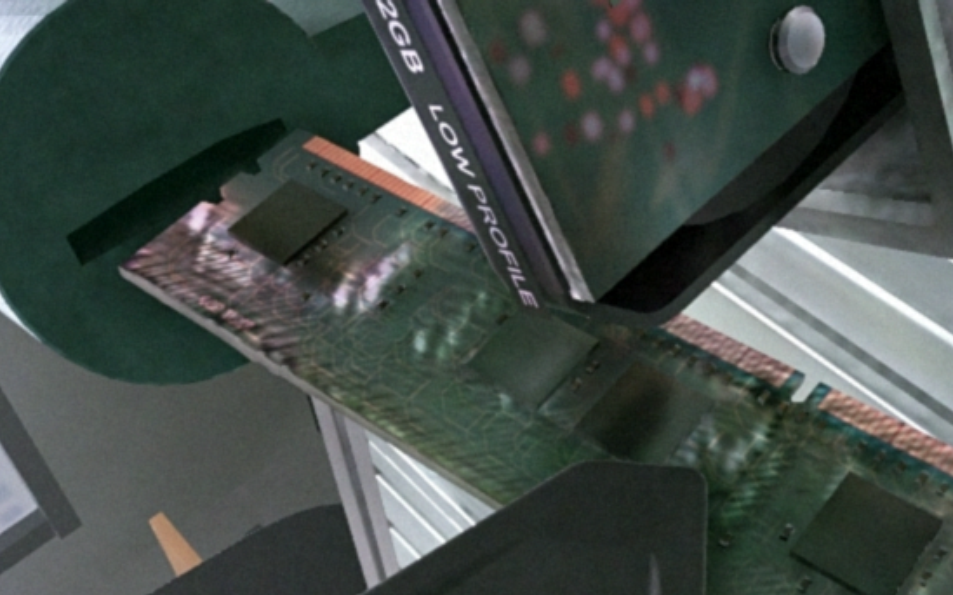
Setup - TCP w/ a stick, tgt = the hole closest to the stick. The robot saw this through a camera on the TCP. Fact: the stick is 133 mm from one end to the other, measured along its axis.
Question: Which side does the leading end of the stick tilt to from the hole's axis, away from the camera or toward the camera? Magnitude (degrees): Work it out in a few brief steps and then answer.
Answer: If it were straight, the stick would be seen about 23° from end-on
It's seen about 50° from end-on
Its tail end leans 50 - 23 = 27° away from the camera, so its leading end points toward the camera
So: toward, 27 deg
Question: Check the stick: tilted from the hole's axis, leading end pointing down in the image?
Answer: no
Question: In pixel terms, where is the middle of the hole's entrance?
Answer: (182, 186)
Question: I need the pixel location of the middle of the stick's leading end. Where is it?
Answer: (213, 197)
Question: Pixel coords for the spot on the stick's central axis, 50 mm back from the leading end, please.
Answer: (542, 381)
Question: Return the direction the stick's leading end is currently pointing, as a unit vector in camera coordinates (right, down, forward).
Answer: [-0.76, -0.44, 0.48]
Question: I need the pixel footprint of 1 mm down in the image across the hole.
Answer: 7.7
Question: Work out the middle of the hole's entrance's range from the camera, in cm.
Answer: 17.4 cm
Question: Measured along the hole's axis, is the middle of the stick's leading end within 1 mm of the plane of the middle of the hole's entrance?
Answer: no
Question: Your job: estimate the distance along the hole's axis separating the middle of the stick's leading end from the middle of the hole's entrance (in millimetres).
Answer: 11.1 mm
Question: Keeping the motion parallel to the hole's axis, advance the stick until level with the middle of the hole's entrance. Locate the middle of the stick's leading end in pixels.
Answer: (180, 187)
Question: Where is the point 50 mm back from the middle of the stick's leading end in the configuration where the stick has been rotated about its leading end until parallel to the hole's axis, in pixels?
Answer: (422, 261)
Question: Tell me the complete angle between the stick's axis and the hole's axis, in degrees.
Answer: 28 deg
